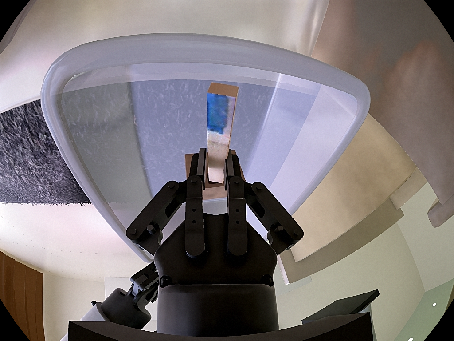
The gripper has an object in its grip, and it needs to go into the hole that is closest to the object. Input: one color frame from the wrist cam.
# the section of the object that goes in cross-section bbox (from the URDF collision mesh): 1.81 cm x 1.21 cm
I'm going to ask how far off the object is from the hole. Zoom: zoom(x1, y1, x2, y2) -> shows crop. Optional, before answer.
zoom(160, 120, 260, 220)
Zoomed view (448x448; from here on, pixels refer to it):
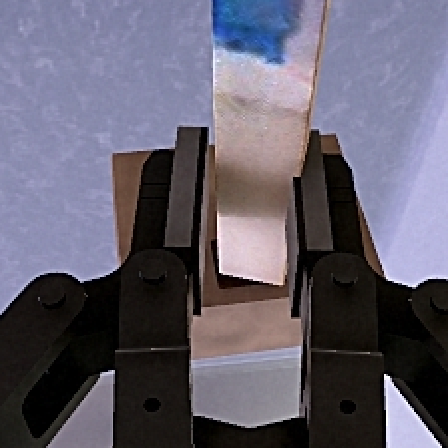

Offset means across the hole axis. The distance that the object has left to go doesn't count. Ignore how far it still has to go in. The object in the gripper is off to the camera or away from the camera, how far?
To the camera, 3 mm.

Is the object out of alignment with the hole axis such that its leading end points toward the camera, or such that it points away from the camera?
Away

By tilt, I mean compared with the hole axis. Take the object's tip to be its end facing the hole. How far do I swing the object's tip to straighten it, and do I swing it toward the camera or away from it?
14.4°, toward the camera

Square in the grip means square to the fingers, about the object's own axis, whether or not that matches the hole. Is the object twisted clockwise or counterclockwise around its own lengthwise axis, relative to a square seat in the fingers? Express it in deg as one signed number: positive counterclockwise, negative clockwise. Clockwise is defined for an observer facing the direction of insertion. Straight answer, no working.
-11.4

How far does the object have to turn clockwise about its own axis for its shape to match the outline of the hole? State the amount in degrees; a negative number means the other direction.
-21.1

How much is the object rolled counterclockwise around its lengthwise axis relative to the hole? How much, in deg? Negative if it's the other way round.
-21.1
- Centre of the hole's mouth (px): (255, 259)
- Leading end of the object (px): (255, 260)
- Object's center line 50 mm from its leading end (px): (262, 166)
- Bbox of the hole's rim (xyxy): [209, 231, 303, 289]
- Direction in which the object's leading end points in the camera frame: [-0.08, 0.45, 0.89]
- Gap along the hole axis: 3 mm
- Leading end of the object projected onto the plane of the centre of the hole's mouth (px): (254, 267)
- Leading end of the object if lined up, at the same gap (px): (256, 252)
